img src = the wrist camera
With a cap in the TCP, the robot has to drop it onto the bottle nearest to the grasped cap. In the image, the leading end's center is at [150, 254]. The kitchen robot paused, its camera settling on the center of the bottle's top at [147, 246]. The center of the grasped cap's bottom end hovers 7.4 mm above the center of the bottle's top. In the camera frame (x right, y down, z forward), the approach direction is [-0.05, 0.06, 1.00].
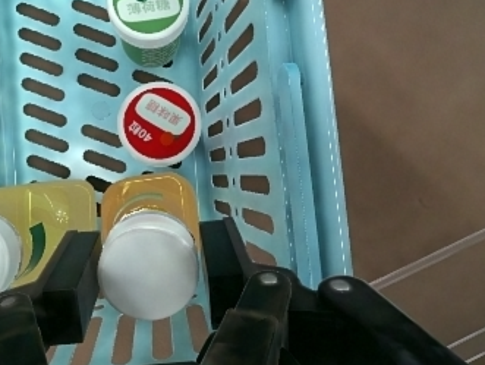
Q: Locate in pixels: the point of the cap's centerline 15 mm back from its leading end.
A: [148, 273]

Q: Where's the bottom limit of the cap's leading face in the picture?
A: [150, 298]

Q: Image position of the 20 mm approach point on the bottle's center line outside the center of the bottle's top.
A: [146, 257]

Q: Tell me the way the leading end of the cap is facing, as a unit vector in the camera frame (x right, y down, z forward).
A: [-0.02, -0.17, 0.98]

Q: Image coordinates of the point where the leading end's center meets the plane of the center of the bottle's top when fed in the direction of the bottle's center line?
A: [150, 251]

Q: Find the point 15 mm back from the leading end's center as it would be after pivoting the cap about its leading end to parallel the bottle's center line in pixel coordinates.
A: [149, 263]

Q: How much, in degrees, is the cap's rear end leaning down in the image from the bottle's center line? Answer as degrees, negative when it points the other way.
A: 14

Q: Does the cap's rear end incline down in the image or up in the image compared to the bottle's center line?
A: Down

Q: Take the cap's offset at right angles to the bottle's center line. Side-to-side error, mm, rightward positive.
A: 1.4 mm

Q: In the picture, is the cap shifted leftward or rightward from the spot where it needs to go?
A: It's shifted rightward.

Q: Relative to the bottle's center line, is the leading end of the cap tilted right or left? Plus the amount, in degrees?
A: Right, 1°

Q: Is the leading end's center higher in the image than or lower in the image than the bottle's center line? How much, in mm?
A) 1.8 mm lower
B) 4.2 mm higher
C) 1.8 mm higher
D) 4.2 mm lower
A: A
